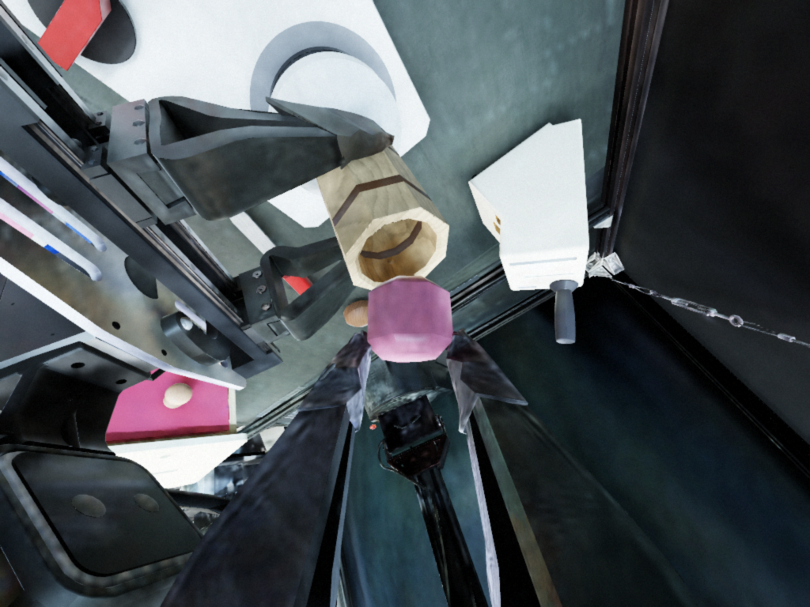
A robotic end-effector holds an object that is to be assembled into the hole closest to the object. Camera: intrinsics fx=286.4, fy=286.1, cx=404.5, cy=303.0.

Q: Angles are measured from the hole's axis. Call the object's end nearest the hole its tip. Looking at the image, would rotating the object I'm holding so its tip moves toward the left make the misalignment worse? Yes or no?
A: No
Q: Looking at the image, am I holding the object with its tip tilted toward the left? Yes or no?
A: No
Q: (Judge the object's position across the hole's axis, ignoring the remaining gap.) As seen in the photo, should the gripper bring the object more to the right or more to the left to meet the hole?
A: It should bring it more to the right.
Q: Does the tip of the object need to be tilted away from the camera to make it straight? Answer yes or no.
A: yes
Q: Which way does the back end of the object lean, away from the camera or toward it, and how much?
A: Away from the camera, 8 degrees.
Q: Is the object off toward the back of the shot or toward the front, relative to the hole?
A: Toward the front
